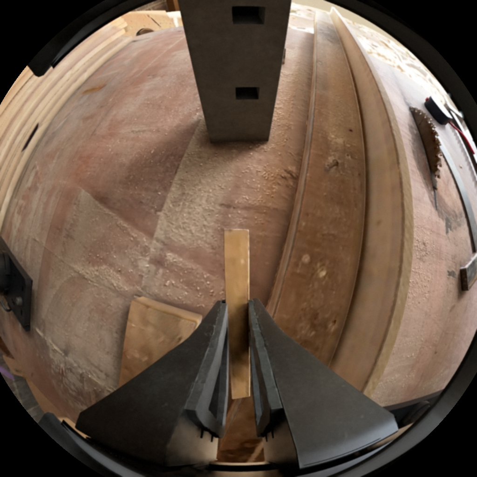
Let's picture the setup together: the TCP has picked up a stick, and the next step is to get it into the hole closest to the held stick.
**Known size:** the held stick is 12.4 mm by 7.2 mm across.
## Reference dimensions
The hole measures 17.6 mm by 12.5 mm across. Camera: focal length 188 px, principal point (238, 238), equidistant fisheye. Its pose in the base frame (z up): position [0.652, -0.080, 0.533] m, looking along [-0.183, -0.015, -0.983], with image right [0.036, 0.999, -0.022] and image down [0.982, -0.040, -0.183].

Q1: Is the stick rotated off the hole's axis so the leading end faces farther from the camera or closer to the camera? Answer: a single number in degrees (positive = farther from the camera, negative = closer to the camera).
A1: -6.1
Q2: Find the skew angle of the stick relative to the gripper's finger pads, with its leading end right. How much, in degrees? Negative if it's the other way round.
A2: +0.2
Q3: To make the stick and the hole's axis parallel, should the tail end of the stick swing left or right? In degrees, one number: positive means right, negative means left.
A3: +1.0
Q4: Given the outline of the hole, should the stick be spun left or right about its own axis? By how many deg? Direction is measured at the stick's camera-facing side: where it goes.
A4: Left, 0.2°
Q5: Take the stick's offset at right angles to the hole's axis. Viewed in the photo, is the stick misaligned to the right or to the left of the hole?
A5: Left
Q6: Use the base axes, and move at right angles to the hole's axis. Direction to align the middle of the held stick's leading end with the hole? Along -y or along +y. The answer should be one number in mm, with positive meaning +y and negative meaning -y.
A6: +11.7
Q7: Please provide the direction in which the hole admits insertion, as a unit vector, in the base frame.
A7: [-1.00, 0.00, 0.00]
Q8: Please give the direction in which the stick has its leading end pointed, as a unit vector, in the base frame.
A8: [-0.99, 0.01, 0.11]
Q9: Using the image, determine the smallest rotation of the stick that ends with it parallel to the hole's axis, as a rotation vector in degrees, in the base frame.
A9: [0, -6, 1]
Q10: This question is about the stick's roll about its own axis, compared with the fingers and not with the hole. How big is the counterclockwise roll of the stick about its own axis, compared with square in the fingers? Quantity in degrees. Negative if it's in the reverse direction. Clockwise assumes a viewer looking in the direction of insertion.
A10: -0.1
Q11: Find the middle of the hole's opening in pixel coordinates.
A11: (247, 93)
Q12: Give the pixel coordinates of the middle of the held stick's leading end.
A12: (236, 229)
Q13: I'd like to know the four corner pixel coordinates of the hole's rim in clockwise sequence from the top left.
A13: (235, 87), (259, 87), (258, 99), (235, 99)
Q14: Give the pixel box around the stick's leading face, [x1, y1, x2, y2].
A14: [223, 228, 248, 230]
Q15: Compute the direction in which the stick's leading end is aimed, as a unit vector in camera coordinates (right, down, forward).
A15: [-0.02, -1.00, 0.08]
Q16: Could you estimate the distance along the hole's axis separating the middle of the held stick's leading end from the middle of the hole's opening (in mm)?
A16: 104.2 mm
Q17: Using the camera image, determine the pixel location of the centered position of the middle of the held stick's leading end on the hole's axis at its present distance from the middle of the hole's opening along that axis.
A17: (259, 227)
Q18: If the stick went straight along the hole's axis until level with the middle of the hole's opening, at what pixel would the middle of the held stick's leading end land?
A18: (231, 96)
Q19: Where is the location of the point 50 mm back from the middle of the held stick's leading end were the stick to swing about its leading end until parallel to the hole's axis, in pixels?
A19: (239, 329)
